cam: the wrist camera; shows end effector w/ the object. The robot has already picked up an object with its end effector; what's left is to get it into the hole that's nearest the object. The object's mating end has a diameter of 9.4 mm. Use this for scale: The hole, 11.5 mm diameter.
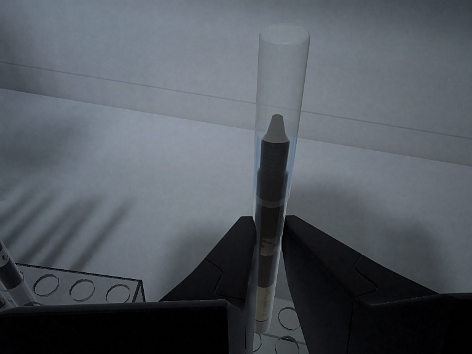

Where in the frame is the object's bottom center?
(259, 324)
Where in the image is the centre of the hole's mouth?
(249, 339)
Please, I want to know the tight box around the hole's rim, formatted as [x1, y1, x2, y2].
[237, 327, 261, 351]
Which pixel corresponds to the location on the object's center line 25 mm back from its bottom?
(261, 297)
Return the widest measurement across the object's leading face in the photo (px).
22
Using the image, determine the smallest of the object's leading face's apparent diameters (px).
20
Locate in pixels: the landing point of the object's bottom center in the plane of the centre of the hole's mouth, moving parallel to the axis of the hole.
(254, 340)
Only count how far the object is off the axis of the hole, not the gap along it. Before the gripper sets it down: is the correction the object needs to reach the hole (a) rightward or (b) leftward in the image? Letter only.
b
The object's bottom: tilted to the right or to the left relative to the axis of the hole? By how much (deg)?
5° right
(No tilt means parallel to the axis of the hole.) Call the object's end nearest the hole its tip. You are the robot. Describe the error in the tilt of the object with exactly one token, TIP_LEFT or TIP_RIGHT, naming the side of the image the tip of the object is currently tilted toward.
TIP_RIGHT
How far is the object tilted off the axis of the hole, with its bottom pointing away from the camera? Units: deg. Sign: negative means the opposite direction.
2
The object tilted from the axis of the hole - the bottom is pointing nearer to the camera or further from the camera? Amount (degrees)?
2° further
